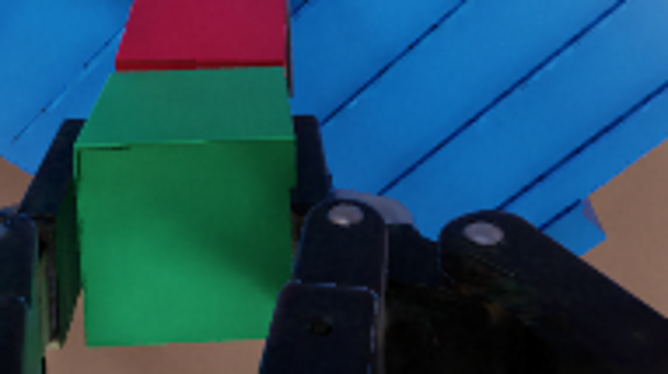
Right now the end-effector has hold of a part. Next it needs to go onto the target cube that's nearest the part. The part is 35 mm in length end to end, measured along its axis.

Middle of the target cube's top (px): [203, 129]
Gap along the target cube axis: 6.9 mm
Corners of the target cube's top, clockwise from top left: [112, 60], [286, 60], [285, 192], [126, 192]
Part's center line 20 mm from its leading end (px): [194, 198]
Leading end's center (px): [200, 150]
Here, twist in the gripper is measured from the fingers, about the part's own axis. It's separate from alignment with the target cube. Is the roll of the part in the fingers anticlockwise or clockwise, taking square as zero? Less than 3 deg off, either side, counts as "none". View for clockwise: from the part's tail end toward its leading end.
none
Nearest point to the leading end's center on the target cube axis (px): [200, 151]
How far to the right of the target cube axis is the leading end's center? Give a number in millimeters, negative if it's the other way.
0.1
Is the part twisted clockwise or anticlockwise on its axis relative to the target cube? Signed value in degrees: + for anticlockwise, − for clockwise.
1
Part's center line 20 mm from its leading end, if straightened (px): [190, 226]
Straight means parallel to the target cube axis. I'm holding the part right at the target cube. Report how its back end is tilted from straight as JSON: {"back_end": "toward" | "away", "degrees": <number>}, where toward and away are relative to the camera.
{"back_end": "toward", "degrees": 17}
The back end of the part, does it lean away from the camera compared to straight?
No
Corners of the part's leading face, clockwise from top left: [110, 71], [284, 65], [287, 227], [118, 234]
